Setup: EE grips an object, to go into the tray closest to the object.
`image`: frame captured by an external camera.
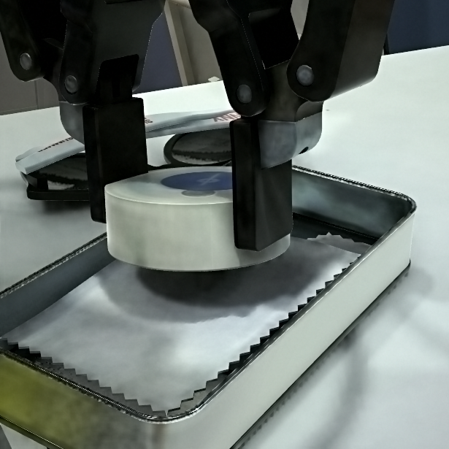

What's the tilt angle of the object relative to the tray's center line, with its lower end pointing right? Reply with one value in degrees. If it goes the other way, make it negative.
1
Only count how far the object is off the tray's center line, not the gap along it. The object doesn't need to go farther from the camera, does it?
Yes, it does.
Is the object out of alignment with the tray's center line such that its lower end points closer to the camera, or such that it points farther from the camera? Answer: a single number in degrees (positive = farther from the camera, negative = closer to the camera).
-13
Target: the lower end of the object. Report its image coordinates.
(199, 245)
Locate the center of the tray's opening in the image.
(219, 252)
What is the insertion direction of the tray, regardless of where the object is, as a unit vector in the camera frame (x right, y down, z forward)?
[-0.03, 0.92, 0.40]
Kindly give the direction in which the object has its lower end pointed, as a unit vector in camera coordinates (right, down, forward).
[0.01, 0.98, 0.19]
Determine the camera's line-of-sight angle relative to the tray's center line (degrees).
61°
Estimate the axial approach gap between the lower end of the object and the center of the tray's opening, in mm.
6.4 mm
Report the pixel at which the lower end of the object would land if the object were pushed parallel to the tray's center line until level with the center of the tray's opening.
(199, 263)
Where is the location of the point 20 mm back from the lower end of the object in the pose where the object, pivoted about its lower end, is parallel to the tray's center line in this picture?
(199, 186)
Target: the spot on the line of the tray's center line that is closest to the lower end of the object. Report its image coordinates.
(219, 235)
